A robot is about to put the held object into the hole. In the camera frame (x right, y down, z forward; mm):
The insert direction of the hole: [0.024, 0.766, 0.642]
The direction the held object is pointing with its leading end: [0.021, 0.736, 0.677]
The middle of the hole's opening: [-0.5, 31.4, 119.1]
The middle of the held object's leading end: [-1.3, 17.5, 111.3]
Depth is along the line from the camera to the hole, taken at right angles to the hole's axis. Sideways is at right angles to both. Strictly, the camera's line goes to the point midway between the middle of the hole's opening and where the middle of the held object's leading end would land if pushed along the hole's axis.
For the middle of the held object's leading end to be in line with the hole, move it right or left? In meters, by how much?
0.0003 m right
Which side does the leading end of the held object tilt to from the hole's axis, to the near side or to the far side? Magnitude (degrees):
3° to the far side
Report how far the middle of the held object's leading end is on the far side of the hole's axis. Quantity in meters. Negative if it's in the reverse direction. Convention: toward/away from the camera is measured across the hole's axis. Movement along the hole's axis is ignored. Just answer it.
0.0029
